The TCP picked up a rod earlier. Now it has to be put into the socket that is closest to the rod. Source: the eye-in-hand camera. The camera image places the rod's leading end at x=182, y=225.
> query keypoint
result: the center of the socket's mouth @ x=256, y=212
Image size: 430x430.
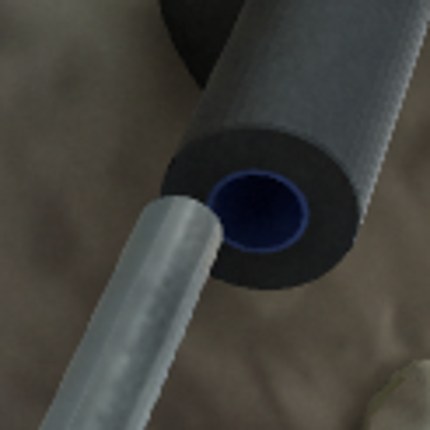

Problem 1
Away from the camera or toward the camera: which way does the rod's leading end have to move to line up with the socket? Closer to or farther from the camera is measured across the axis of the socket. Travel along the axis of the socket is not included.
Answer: Away
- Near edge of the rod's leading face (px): x=194, y=193
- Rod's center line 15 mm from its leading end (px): x=139, y=321
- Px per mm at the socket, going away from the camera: 7.8
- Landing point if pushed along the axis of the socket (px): x=213, y=154
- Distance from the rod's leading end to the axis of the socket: 8.2 mm
